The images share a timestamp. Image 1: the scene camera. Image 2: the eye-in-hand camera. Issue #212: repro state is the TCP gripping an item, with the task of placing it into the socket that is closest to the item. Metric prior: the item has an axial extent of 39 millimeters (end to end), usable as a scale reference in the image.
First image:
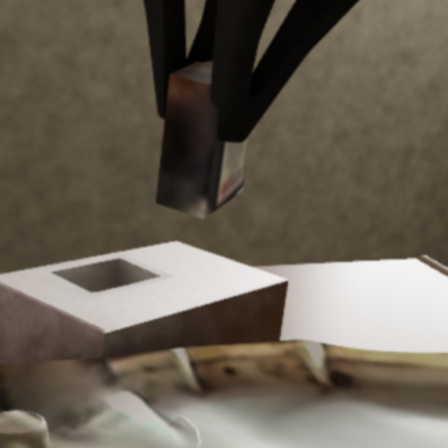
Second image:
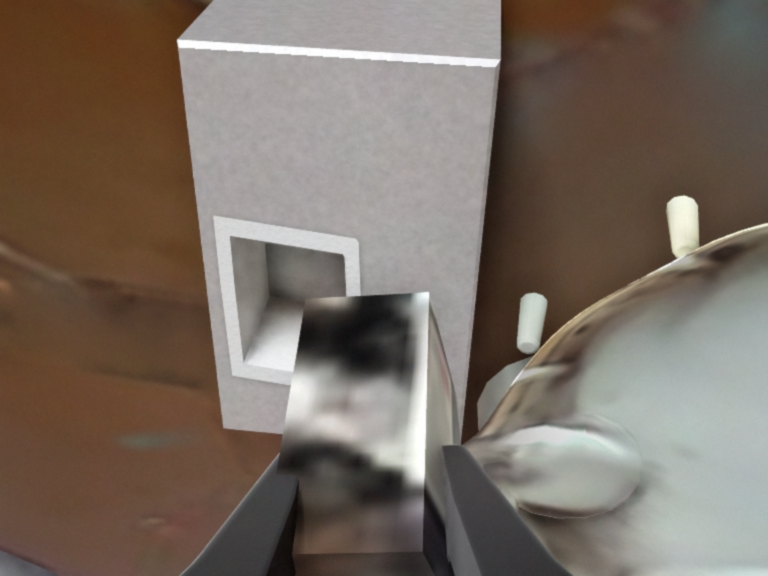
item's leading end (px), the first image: (200, 196)
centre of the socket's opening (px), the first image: (107, 274)
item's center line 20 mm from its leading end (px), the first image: (204, 135)
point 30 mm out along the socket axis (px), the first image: (116, 182)
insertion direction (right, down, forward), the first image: [-0.13, 0.97, 0.20]
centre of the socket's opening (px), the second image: (291, 312)
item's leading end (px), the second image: (387, 354)
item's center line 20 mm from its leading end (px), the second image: (381, 469)
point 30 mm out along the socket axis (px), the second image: (254, 421)
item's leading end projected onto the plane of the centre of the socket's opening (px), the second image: (404, 252)
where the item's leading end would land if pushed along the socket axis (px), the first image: (189, 285)
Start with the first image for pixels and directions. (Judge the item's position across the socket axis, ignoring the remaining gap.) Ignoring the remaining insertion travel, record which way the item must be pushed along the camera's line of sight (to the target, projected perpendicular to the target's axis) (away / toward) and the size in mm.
Away, 2.5 mm
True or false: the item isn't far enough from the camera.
True
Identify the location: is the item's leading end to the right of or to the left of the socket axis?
right
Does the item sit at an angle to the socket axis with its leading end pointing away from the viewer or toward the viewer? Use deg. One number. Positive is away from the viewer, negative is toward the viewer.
11
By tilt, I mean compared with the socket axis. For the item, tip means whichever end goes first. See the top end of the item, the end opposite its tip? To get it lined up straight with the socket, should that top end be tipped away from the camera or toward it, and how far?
Away from the camera, 11 degrees.
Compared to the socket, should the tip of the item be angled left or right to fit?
Left.
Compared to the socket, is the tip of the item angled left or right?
Right.
